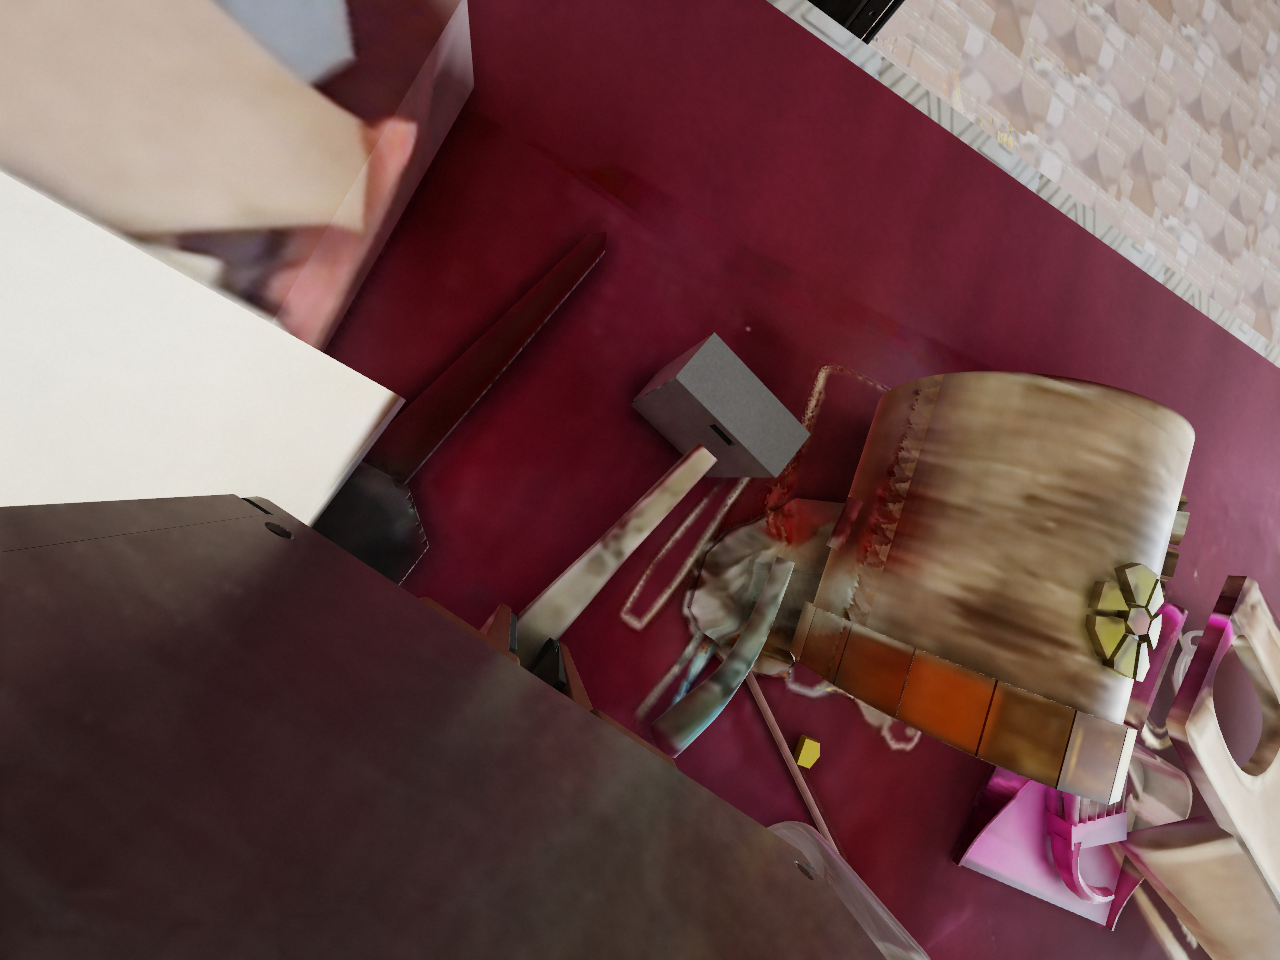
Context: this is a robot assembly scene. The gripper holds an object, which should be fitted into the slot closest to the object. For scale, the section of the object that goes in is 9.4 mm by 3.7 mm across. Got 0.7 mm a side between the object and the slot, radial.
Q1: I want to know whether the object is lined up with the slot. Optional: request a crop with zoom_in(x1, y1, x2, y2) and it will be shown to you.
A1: zoom_in(640, 410, 770, 540)
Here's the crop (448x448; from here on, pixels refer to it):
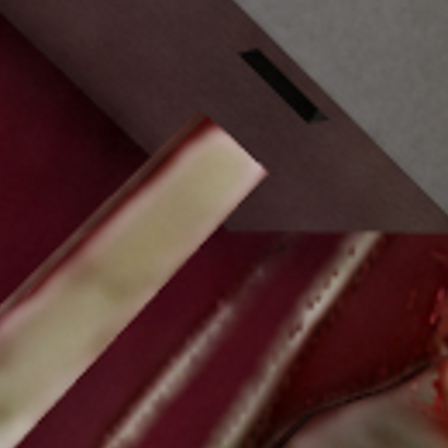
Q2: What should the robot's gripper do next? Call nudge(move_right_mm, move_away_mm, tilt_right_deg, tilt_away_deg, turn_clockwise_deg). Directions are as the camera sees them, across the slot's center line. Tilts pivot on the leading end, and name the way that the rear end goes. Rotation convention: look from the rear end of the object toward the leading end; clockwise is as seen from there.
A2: nudge(0.4, 1.7, 4, -14, -1)
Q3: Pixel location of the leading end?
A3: (233, 140)
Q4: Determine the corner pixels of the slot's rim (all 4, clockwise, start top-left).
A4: (237, 53), (258, 48), (330, 120), (307, 123)
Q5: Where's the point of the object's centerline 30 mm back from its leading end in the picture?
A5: (30, 353)
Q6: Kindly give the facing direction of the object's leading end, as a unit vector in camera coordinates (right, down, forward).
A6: [0.68, -0.73, -0.08]
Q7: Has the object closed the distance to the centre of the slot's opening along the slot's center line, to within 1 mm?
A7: No
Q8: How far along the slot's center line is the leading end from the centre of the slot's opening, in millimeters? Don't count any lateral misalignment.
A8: 8.5 mm
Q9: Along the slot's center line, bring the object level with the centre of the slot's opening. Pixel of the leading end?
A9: (283, 79)
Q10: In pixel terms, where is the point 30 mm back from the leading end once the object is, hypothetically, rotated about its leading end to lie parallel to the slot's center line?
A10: (47, 367)
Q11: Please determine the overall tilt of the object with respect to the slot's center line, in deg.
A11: 15°
